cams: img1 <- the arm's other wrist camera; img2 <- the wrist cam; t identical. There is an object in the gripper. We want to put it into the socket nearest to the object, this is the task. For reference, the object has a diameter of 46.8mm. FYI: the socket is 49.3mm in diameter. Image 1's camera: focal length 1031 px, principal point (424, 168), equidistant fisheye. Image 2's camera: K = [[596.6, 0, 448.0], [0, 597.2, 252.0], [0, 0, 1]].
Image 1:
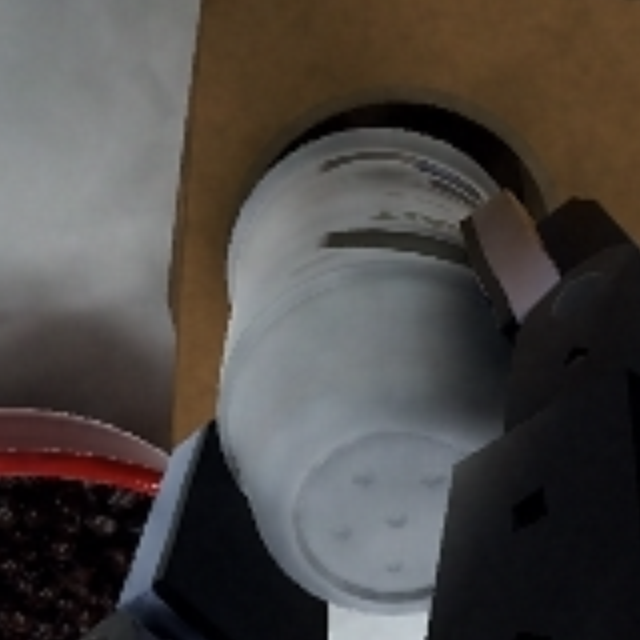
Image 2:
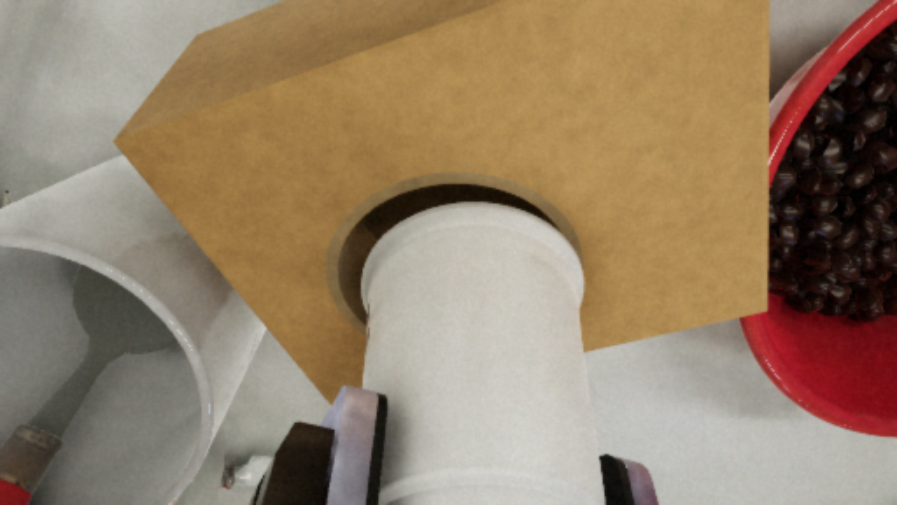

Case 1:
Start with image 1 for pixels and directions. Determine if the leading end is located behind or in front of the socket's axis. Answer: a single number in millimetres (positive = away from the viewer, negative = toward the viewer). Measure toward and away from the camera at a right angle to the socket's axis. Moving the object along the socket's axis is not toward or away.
+2.2
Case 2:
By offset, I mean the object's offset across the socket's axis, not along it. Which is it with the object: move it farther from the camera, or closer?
Move it closer to the camera, 2.2 mm.
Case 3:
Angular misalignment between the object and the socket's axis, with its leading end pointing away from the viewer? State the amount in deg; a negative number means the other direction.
+1
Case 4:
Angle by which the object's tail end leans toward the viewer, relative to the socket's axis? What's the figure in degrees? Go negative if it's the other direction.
+1
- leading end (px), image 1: (376, 272)
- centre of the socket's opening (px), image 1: (397, 256)
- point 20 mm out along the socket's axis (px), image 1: (402, 303)
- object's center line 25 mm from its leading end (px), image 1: (381, 332)
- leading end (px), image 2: (471, 288)
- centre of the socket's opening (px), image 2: (454, 279)
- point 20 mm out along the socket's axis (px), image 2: (457, 353)
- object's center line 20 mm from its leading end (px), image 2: (473, 362)
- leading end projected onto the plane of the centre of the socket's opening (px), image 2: (471, 285)
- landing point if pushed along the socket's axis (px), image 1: (376, 271)
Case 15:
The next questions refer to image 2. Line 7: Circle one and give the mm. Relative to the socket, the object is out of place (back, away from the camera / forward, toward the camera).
Back, away from the camera, 2.0 mm
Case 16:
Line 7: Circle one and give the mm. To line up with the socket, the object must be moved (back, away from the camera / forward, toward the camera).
Forward, toward the camera, 2.0 mm
